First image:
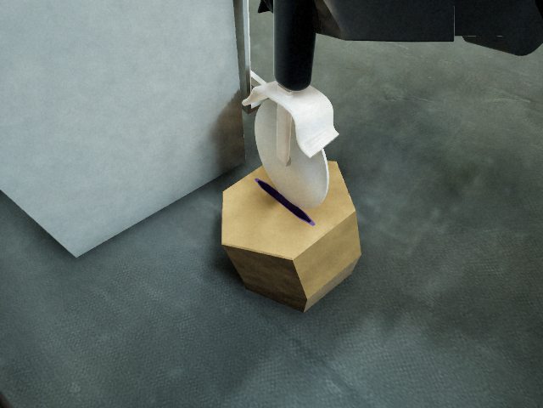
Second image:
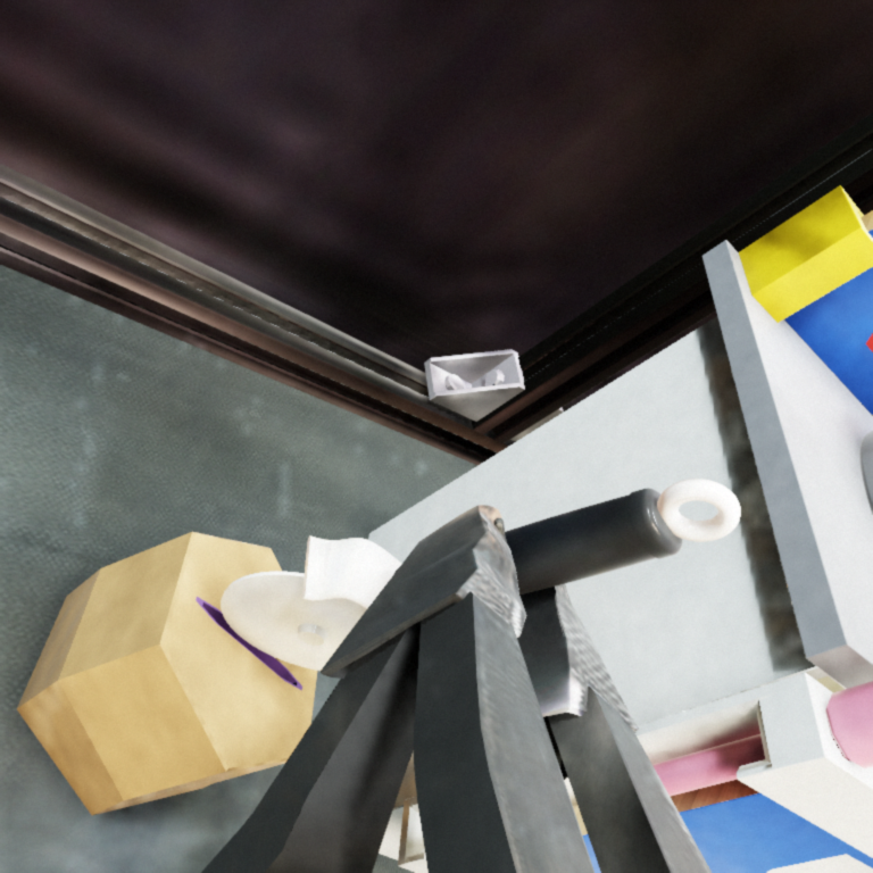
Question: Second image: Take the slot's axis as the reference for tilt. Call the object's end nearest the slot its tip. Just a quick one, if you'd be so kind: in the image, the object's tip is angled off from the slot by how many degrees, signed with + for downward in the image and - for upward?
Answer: -2°
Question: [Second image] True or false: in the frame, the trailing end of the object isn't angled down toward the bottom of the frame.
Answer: False
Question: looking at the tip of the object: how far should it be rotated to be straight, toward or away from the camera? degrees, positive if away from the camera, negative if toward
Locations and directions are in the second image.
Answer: -15°
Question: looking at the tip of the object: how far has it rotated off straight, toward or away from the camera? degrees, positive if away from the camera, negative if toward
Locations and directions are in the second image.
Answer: +15°
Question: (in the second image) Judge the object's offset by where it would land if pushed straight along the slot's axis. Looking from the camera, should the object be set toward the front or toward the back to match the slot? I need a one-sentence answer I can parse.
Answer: It should be set toward the back.
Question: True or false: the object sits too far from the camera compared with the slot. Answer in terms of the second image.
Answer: False
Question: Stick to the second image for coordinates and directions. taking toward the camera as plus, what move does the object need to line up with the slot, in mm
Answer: -2.2 mm
